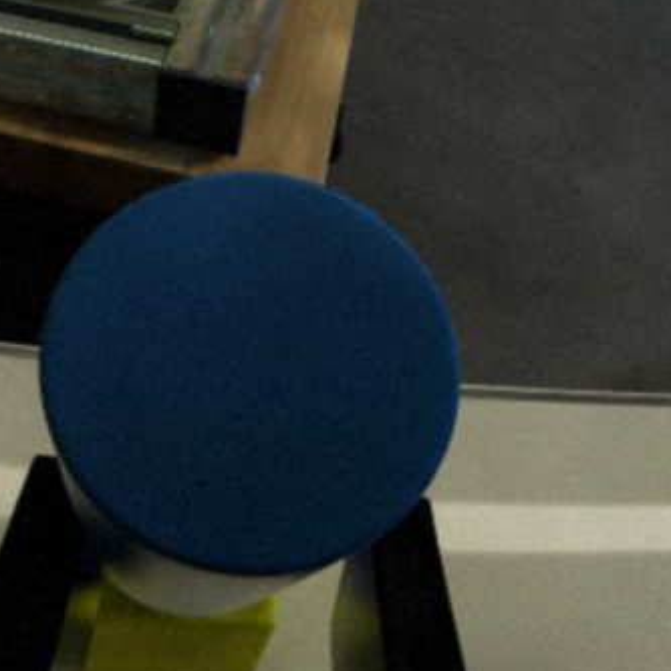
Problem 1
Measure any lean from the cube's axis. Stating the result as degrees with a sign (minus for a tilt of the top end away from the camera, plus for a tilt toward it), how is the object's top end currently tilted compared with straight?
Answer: +20°

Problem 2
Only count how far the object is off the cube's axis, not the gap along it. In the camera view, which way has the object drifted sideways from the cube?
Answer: To the right

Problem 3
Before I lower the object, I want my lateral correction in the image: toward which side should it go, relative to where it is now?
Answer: The left.

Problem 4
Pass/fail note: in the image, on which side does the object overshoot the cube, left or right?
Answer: Right

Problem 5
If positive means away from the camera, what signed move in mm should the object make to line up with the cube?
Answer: -1.4 mm
